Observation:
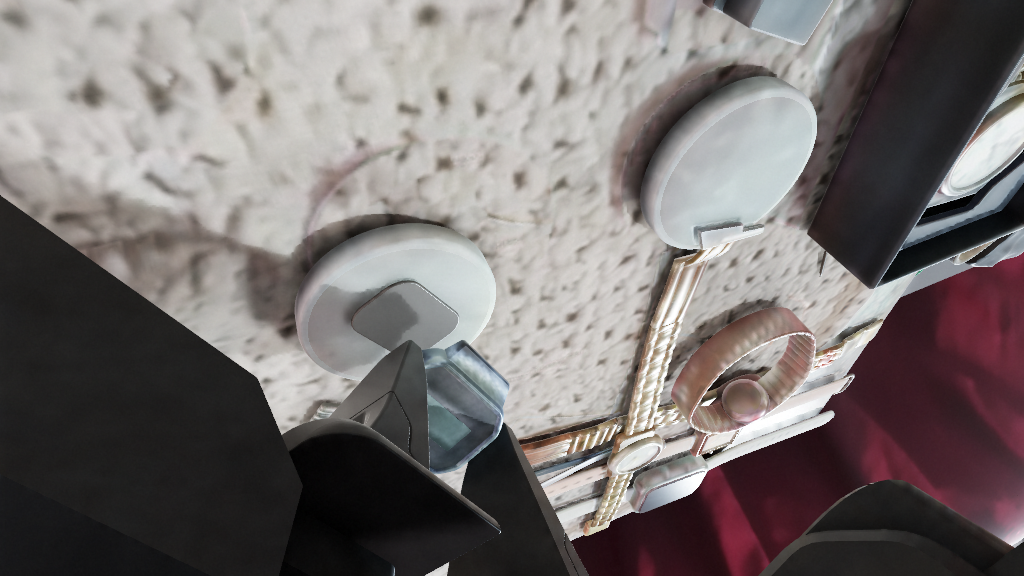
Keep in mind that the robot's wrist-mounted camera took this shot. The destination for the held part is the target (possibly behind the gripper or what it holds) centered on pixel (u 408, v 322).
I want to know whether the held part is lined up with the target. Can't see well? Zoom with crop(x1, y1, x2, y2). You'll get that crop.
crop(340, 240, 620, 520)
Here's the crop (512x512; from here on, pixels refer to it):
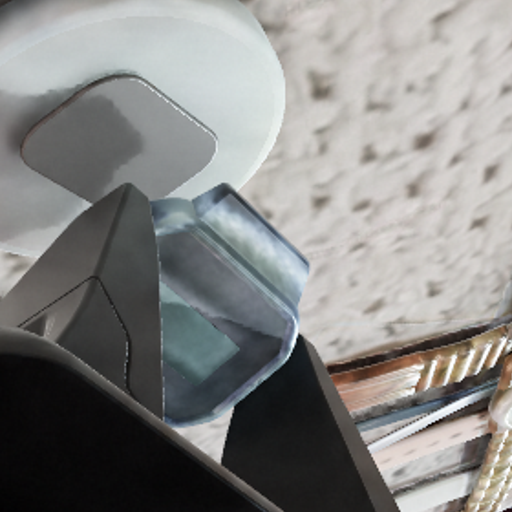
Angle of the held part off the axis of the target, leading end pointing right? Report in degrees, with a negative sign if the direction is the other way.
+2
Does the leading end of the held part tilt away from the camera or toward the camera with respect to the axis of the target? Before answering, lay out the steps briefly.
If it were straight, the held part would be seen about 58° from end-on
It's seen about 36° from end-on
Its rear end leans 58 - 36 = 22° toward the camera, so its leading end points away from the camera
So: Away
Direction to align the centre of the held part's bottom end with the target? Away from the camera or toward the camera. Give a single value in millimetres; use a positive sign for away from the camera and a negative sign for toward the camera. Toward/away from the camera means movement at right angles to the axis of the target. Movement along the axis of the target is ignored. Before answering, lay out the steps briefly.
Leading end at [172, 301], target at [124, 151]
Gap along the axis ≈ 20.9 mm
Pushed straight on, it lands at [137, 197]
Its miss has a component of 47.7 px away from the camera
Scale that way ≈ 4.0 px/mm
Offset = 47.7 / 4.0 = 11.9 mm
So: -11.9
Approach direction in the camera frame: [-0.36, -0.68, 0.64]
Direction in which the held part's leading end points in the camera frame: [-0.28, -0.39, 0.88]
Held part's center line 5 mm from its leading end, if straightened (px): [181, 329]
